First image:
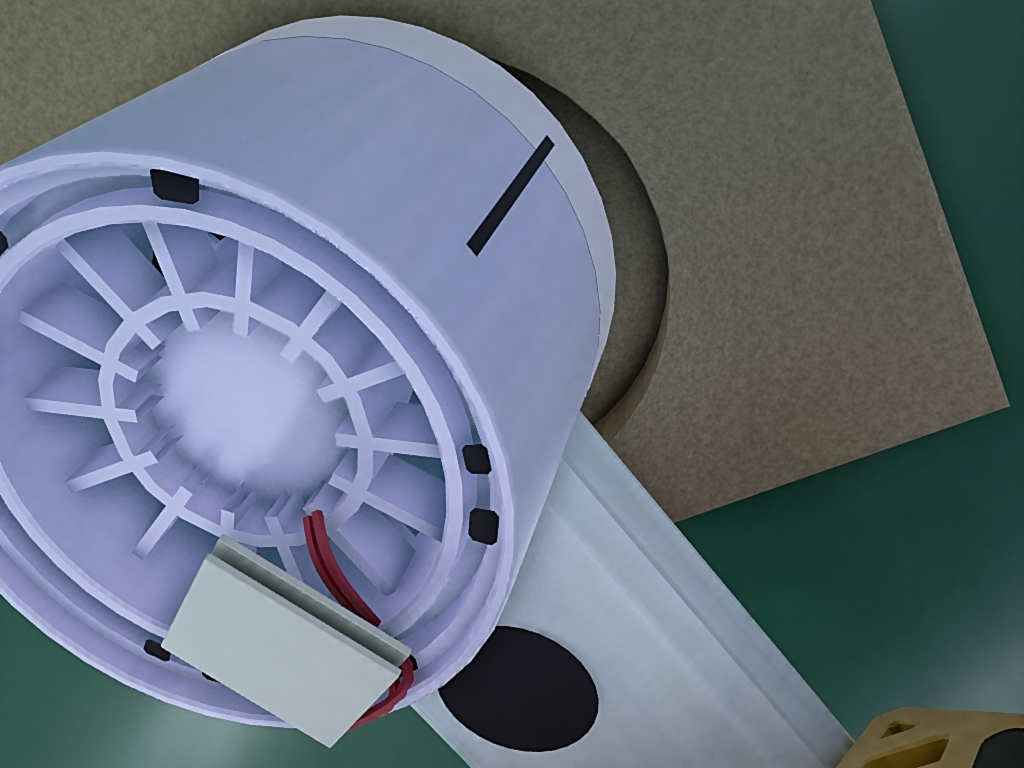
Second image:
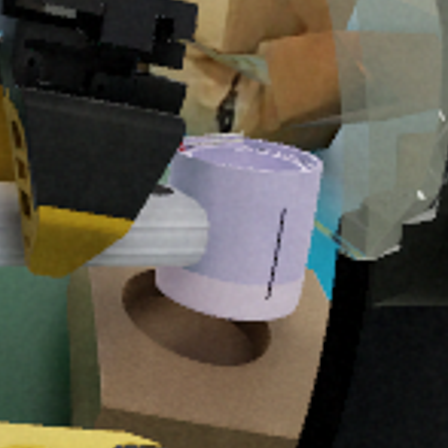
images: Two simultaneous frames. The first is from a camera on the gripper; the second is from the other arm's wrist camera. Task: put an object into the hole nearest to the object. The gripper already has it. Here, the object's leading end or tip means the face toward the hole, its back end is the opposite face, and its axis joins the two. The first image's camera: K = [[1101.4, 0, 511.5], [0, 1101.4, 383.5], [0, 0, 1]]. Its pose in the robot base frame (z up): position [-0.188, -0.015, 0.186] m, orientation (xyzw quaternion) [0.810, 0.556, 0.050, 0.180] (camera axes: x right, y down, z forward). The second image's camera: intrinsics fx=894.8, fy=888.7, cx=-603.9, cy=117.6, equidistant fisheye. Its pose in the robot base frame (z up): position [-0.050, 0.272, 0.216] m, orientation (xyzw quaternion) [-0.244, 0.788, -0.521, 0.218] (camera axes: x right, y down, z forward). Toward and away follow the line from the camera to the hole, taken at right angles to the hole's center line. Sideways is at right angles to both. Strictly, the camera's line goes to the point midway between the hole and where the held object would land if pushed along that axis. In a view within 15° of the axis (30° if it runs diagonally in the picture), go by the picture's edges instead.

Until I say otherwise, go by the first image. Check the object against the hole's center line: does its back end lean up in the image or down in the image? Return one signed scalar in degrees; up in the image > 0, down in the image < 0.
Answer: -9
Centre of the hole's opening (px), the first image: x=431, y=295

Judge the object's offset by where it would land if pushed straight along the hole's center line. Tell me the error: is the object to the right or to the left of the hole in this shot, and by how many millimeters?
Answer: To the left, 4 millimeters

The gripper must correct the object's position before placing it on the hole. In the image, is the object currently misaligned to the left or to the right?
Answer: To the left
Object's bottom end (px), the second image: x=225, y=292
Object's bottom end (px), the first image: x=384, y=256
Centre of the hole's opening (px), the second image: x=197, y=313
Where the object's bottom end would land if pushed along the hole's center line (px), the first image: x=401, y=238
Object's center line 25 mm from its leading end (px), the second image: x=237, y=228

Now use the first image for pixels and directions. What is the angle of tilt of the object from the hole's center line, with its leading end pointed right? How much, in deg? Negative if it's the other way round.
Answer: 7

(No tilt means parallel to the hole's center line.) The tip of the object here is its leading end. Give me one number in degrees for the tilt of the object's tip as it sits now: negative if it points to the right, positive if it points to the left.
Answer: -7°

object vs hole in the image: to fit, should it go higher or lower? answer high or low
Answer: low
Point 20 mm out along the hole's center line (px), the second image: x=212, y=268
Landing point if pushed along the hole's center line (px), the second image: x=217, y=316
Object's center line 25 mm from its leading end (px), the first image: x=310, y=340
